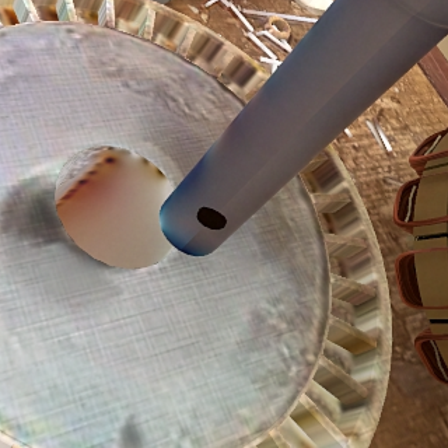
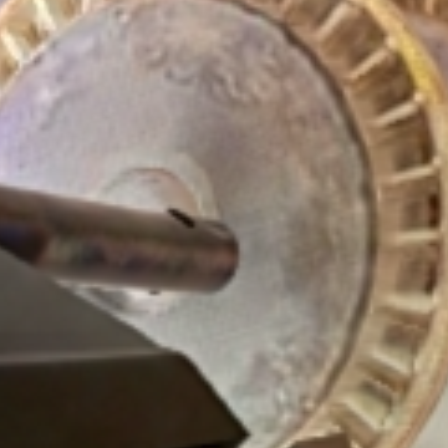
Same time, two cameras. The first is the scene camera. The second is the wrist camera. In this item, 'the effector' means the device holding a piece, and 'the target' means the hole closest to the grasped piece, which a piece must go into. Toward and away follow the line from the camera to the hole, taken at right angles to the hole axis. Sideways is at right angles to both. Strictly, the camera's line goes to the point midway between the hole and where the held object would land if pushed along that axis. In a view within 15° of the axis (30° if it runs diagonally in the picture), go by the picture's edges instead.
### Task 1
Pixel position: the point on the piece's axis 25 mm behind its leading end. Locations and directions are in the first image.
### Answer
(251, 161)
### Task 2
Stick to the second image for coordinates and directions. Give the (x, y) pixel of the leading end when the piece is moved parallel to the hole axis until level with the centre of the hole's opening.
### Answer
(208, 256)
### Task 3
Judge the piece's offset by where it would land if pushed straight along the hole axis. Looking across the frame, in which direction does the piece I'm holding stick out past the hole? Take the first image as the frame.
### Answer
To the right.
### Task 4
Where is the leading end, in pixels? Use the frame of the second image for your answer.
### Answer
(207, 256)
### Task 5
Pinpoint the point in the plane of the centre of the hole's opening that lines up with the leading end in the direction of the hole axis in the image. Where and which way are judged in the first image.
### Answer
(189, 225)
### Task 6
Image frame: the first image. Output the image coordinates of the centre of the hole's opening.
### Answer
(120, 204)
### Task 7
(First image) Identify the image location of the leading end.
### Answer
(189, 225)
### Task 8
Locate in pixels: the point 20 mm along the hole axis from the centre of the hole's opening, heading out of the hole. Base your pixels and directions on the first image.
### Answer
(161, 151)
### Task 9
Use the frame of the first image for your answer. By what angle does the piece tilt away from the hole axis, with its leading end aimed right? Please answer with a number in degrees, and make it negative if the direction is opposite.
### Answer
1
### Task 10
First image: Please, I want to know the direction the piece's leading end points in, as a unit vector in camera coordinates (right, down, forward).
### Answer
[-0.33, 0.58, 0.75]
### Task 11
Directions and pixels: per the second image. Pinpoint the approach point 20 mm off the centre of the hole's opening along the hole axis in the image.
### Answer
(75, 230)
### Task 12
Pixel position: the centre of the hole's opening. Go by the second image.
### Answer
(142, 238)
